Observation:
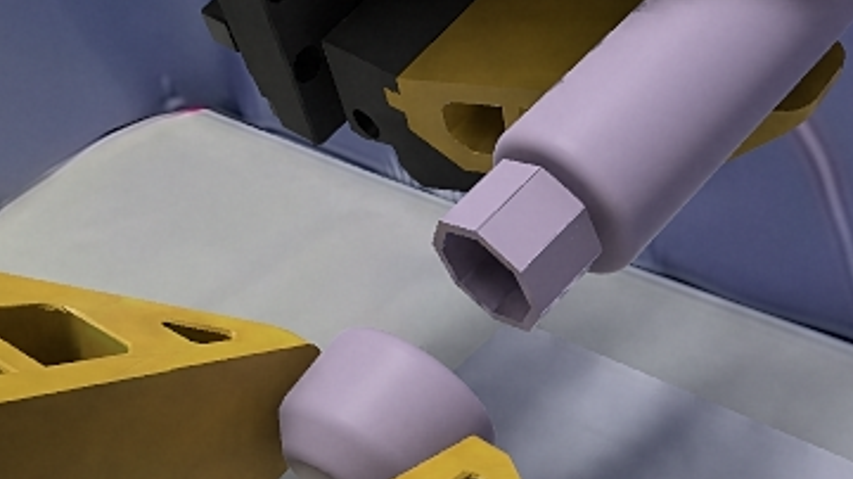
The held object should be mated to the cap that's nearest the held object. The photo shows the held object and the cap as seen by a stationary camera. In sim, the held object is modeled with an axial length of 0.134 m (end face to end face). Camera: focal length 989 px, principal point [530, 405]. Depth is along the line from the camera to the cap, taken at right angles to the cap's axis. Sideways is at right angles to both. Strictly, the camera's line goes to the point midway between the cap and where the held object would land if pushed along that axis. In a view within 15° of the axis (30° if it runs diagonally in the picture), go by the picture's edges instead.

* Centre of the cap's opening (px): [421, 386]
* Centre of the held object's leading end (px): [485, 278]
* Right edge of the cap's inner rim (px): [487, 436]
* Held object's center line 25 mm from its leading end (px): [616, 145]
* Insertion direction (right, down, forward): [-0.54, 0.76, -0.38]
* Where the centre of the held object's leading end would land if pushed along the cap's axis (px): [411, 372]
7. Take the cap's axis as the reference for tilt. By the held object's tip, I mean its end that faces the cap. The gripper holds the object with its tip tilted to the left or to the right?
The tip is tilted to the left.
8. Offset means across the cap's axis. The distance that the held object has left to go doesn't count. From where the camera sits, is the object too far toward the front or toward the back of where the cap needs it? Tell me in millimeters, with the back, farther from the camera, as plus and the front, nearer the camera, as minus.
-1.7 mm
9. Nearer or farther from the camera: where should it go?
farther
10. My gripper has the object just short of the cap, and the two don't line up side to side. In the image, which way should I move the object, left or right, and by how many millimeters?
Right, 1.9 mm
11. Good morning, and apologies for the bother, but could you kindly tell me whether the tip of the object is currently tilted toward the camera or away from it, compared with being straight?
Away
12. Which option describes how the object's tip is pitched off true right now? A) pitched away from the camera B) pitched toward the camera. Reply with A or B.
A
